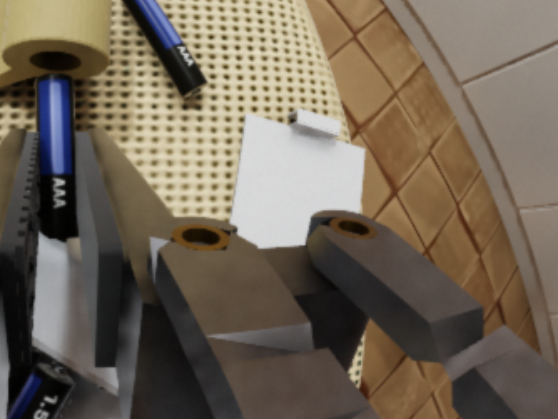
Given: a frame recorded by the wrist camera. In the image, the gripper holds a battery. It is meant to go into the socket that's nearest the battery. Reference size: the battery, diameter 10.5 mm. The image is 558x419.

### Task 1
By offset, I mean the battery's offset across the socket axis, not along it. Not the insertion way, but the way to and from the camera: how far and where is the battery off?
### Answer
2 mm too far from the camera
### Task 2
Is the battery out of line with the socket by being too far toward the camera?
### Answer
No
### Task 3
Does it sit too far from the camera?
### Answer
Yes.
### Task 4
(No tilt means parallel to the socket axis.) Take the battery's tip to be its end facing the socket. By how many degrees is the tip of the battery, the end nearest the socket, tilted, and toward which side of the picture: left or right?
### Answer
6° to the left
